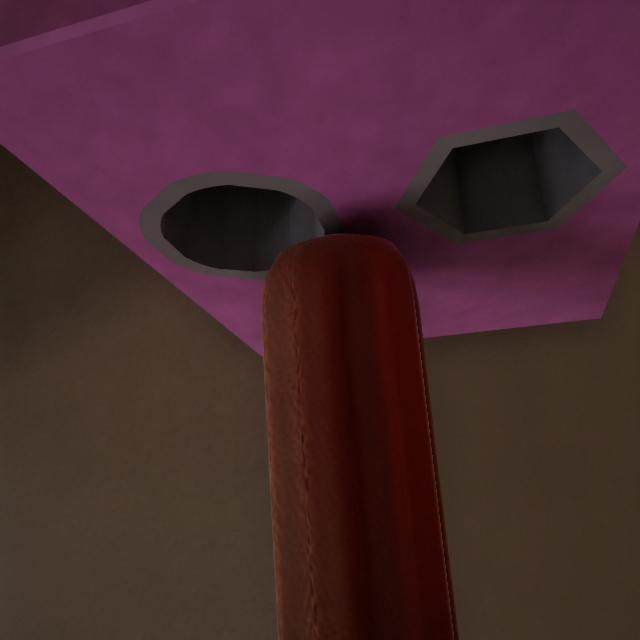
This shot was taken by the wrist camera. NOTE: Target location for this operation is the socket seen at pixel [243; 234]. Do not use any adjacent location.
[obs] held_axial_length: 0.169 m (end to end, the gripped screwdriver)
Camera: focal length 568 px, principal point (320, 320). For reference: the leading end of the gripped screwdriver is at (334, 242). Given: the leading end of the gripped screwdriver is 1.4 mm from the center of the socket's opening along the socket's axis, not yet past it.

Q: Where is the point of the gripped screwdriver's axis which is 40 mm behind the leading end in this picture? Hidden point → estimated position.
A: (367, 610)
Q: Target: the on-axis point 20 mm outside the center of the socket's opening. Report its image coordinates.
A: (235, 397)
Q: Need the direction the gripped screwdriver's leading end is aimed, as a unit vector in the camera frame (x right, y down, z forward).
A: [-0.08, -0.97, 0.23]
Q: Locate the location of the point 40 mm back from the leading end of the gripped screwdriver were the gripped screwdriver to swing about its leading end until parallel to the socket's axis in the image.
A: (343, 625)
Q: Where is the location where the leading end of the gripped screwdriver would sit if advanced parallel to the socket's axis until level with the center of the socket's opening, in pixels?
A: (334, 232)
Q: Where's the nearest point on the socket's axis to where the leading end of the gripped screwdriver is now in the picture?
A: (243, 244)
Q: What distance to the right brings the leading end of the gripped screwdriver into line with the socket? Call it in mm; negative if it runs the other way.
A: -11
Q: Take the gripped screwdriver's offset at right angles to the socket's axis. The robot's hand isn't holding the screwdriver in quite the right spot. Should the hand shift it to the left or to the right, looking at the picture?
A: It should shift it to the left.
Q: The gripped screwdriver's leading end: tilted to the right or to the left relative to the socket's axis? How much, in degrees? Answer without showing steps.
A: Left, 4 degrees
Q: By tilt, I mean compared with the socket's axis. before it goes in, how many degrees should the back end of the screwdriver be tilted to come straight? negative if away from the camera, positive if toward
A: +9°
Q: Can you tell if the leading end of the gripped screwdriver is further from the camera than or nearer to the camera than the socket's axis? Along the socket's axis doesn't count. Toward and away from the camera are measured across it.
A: Nearer
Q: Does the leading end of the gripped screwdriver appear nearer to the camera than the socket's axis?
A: Yes
